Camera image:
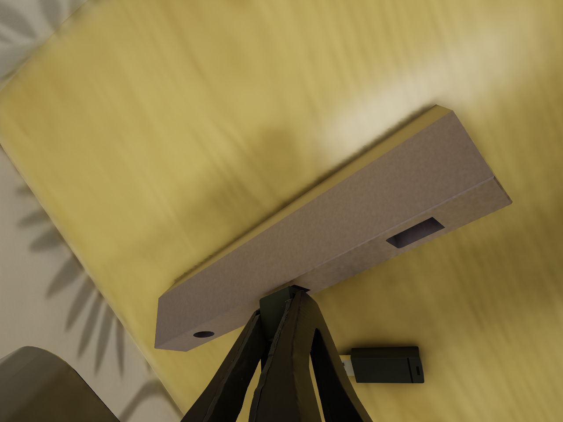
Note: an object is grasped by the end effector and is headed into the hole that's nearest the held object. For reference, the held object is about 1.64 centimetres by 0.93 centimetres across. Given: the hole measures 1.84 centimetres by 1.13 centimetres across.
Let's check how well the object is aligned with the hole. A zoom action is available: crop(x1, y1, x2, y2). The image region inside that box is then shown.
crop(190, 230, 330, 370)
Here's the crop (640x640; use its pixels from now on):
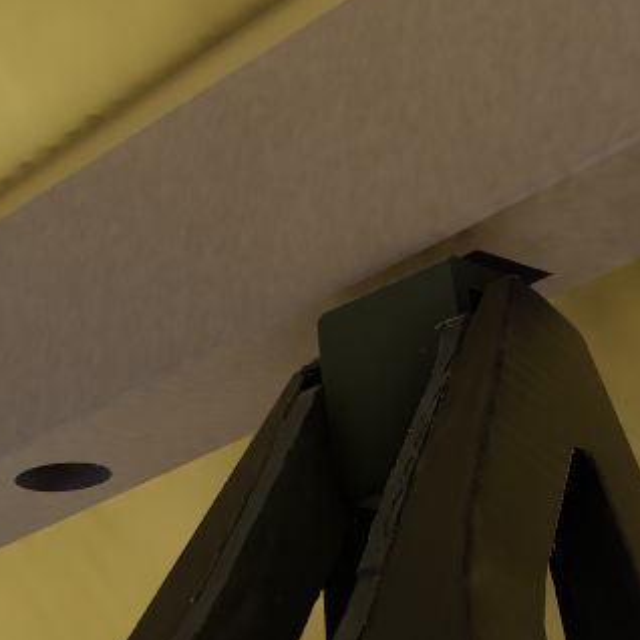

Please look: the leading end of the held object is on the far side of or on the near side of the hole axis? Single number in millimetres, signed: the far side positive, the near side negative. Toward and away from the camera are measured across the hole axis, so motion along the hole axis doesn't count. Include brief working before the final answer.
Leading end at [409, 294], hole at [446, 295]
Gap along the axis ≈ 3.3 mm
Pushed straight in, it lands at [405, 261]
Its miss has a component of 39.3 px to the near side
Scale that way ≈ 3.99 px/mm
Offset = 39.3 / 3.99 = 9.8 mm
Answer: -9.8

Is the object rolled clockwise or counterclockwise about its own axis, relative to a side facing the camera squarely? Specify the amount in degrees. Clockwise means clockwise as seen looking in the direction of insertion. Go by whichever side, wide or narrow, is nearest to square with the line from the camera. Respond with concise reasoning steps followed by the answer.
Across its leading end, its midline runs from [343, 323] to [478, 264]
Square to the camera, that would run from [323, 308] to [495, 281]
So it's rolled about 35° counterclockwise
Answer: Counterclockwise, 35°

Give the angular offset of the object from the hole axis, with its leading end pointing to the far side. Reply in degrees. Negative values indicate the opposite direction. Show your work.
Leading end at [409, 294]
10 mm back along its center line: [425, 401]
If it were straight, that would be at [423, 401]
The difference has a component of 0.5 px to the far side
At about 3.61 px/mm, that's 0.5 / 3.61 = 0.1 mm
Its back end leans asin(0.1 / 10) = 1° that way, so its leading end points to the near side
Answer: -1

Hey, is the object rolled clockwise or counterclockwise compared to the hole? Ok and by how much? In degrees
Clockwise, 5°

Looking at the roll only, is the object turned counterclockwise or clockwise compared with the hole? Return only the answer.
Clockwise

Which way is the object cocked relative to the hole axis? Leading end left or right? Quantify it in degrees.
Left, 1°
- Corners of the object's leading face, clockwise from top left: [311, 313], [447, 253], [508, 275], [374, 332]
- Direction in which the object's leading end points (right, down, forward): [-0.15, -0.81, 0.56]
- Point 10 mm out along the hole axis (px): [460, 394]
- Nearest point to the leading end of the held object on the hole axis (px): [450, 327]
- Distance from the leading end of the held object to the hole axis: 10.4 mm
